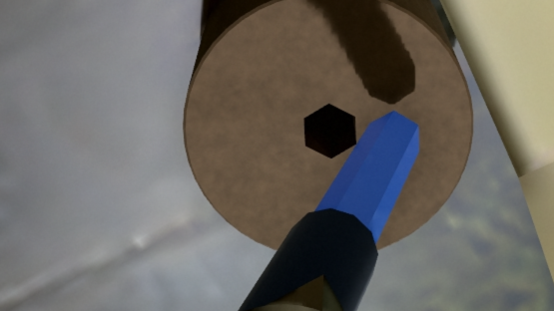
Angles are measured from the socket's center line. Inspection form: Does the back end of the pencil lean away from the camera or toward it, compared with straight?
The back end leans 4° toward the camera.

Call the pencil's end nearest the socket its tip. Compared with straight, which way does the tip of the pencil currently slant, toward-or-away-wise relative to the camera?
Away from the camera

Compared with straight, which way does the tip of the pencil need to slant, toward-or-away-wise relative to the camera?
Toward the camera

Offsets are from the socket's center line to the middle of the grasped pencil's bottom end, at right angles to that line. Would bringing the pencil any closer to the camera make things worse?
Yes

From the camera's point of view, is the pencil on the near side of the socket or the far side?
The near side.

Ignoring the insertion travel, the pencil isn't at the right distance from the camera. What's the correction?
Move it farther from the camera.

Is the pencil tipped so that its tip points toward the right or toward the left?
Its tip points toward the right.

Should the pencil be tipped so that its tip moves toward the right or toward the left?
Its tip should move toward the left.

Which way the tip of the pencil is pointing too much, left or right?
It points too much to the right.

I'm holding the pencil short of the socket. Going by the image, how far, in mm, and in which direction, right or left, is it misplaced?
10.7 mm, right
